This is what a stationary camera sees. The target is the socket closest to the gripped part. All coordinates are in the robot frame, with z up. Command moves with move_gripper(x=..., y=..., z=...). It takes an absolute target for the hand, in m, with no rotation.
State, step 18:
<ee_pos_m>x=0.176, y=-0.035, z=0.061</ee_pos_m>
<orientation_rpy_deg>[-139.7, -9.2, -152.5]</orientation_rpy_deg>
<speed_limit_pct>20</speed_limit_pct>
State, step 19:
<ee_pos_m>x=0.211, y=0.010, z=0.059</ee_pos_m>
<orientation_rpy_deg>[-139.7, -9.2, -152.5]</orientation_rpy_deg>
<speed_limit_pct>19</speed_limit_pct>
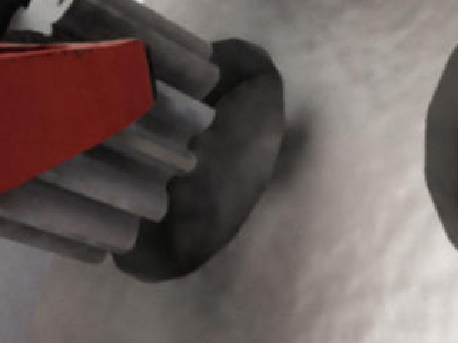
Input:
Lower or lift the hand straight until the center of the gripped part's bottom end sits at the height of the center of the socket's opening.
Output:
move_gripper(x=0.211, y=0.010, z=0.052)
